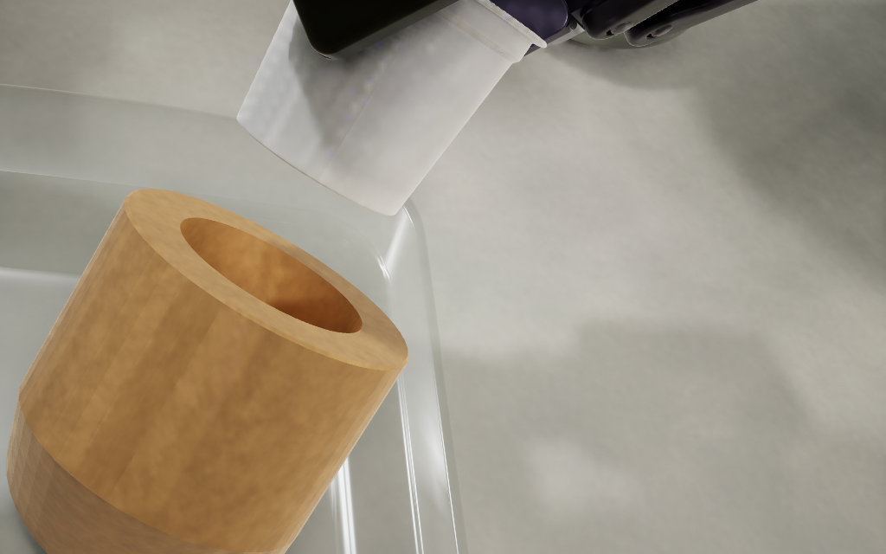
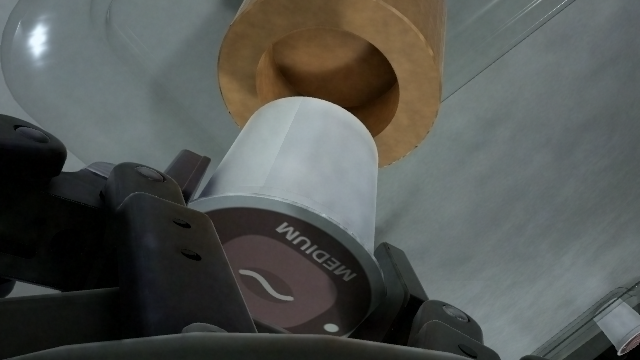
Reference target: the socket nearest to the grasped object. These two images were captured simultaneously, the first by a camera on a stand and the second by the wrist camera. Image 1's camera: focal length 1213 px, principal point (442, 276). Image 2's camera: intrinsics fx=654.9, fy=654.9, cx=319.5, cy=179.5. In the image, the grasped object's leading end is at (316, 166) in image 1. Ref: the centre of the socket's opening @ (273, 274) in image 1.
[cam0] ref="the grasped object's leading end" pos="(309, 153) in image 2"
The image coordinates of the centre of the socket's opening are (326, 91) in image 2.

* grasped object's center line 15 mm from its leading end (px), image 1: (356, 100)
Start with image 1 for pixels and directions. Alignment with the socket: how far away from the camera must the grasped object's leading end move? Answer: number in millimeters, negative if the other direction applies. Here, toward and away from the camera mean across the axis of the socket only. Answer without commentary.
-1
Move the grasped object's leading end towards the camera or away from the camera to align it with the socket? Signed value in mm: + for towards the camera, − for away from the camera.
1
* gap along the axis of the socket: 23 mm
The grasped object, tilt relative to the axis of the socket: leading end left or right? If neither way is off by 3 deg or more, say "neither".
neither
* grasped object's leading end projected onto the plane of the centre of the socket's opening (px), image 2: (324, 101)
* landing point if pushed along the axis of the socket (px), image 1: (258, 264)
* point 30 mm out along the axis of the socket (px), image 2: (306, 160)
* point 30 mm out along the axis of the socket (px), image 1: (350, 145)
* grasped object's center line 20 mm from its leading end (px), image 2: (292, 206)
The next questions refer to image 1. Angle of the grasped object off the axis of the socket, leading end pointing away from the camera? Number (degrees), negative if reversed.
-1.3
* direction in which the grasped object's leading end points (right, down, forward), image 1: [-0.53, 0.83, 0.16]
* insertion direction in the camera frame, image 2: [0.17, -0.67, 0.72]
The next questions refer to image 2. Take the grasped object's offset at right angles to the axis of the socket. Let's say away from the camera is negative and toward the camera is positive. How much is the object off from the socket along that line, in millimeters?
-4 mm
